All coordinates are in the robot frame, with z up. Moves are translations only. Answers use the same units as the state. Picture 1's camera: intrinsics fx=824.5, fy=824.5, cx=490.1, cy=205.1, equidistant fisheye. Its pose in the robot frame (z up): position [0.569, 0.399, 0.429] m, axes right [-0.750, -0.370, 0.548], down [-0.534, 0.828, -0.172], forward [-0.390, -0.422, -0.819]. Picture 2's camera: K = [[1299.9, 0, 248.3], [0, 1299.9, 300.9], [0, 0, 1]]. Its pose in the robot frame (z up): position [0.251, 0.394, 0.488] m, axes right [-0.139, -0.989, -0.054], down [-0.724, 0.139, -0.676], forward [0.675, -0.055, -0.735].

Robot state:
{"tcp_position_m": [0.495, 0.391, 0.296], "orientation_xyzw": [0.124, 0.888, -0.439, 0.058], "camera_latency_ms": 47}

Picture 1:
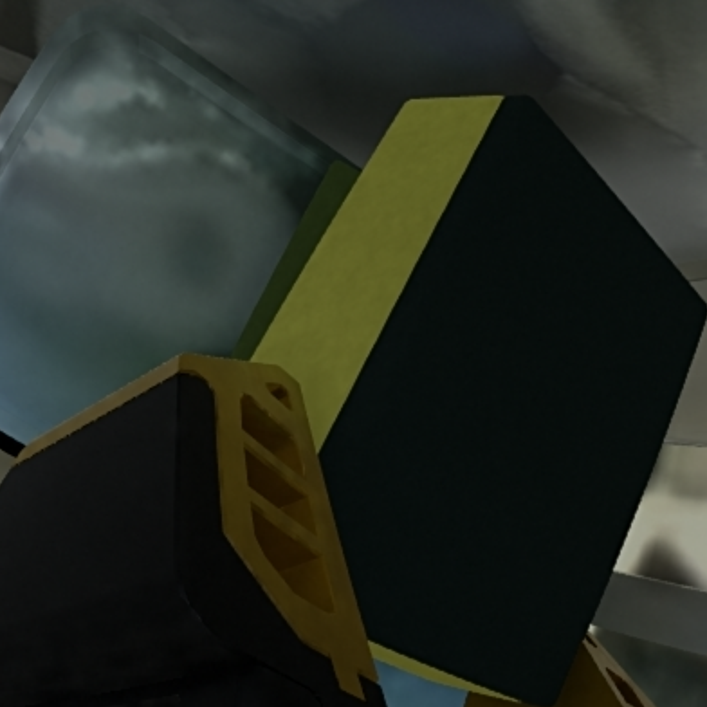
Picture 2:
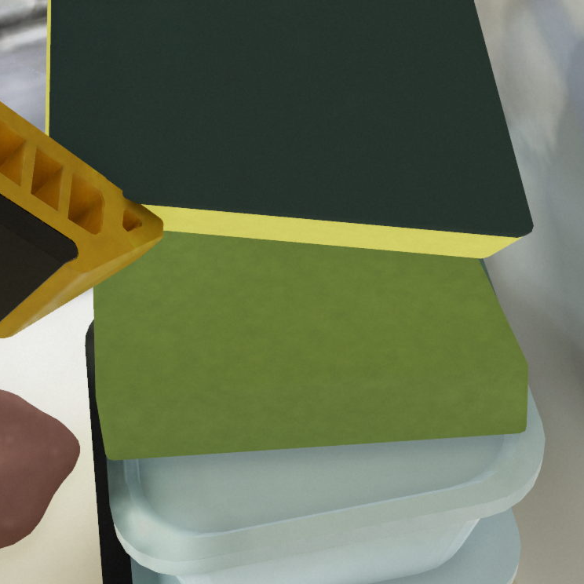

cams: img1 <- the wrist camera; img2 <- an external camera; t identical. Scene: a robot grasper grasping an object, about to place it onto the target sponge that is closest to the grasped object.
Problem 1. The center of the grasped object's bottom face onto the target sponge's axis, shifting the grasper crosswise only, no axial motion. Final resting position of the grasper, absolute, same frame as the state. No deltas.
[0.485, 0.386, 0.296]
